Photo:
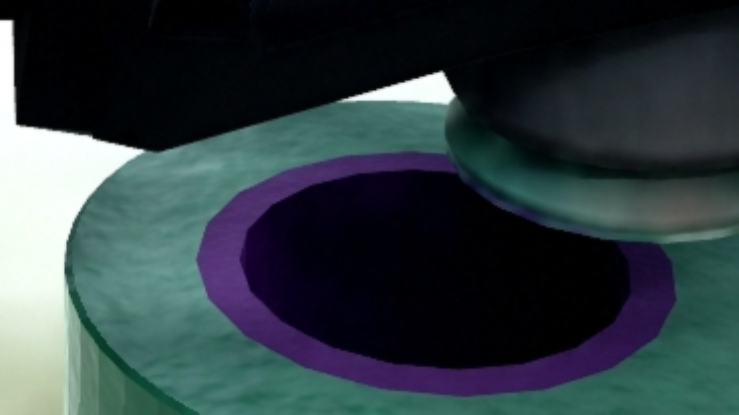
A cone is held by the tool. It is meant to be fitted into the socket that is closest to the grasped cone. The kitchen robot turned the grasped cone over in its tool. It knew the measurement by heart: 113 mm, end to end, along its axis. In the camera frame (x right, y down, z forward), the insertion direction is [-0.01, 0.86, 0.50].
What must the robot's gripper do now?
Move the cone 23.1 mm left and 11.4 mm towards the camera. Then guide it straight in.

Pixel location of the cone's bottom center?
(624, 153)

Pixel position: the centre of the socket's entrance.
(434, 260)

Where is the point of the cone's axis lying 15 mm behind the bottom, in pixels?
(640, 53)

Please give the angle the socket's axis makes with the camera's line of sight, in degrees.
60 degrees

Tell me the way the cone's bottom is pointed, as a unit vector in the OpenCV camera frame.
[0.01, 0.86, 0.51]

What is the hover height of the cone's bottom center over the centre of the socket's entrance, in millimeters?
14.5 mm

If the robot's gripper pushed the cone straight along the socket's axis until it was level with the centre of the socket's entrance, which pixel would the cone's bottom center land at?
(608, 244)

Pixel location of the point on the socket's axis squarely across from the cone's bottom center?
(445, 168)
